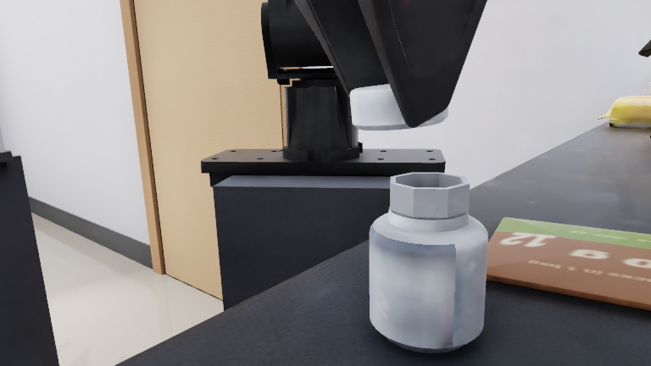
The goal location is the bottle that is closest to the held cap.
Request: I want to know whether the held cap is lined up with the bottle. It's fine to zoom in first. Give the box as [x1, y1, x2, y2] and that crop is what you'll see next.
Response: [290, 30, 530, 270]
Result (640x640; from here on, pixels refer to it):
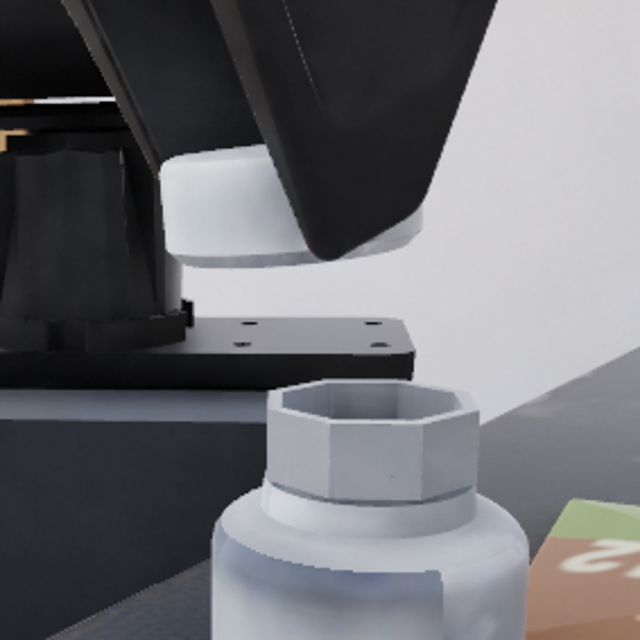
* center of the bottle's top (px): (369, 400)
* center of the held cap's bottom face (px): (293, 251)
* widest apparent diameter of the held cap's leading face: 256 px
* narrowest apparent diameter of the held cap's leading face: 29 px
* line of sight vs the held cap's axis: 83°
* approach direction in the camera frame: [0.03, 0.97, 0.22]
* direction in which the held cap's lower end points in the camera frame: [0.11, 0.97, 0.23]
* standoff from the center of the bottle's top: 14 mm
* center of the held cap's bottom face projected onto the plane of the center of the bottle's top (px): (292, 381)
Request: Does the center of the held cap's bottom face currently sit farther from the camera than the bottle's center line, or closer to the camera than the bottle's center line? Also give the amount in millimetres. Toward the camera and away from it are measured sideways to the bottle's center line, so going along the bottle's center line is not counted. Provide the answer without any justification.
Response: 9 mm farther
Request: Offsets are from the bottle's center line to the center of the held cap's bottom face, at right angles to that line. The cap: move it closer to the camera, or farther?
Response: Closer
